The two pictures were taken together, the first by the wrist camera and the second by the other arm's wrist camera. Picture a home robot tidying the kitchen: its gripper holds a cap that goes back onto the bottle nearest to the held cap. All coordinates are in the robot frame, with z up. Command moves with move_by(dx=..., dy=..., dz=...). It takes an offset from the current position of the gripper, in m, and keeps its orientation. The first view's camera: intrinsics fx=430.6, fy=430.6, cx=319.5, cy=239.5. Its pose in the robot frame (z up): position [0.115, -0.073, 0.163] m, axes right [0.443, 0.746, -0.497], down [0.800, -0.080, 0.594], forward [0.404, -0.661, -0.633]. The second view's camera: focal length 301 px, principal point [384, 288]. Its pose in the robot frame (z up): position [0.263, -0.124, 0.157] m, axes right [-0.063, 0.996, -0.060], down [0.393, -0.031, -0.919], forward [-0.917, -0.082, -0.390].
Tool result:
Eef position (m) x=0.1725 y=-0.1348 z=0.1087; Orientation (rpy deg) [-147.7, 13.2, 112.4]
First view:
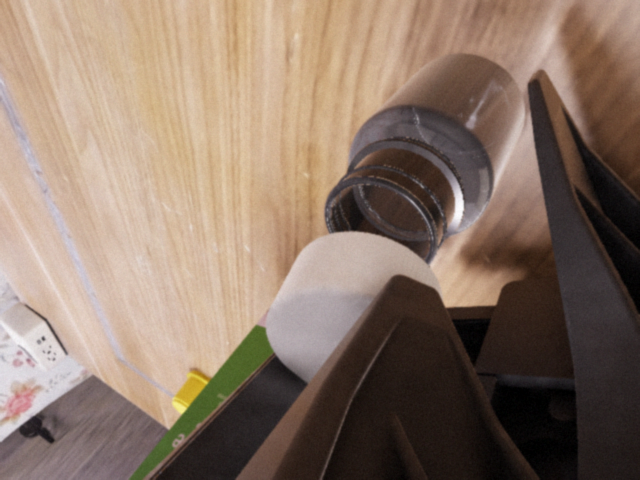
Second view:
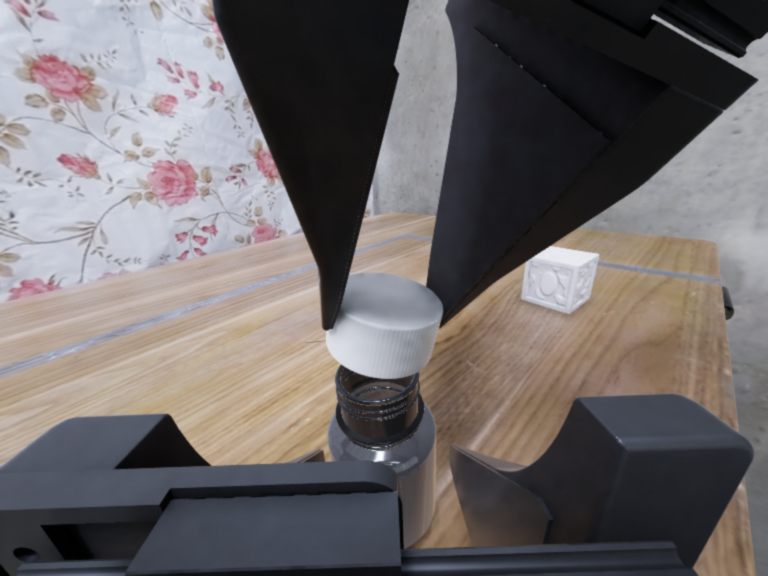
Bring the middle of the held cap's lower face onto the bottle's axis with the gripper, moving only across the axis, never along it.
move_by(dx=-0.0058, dy=-0.0026, dz=0.0000)
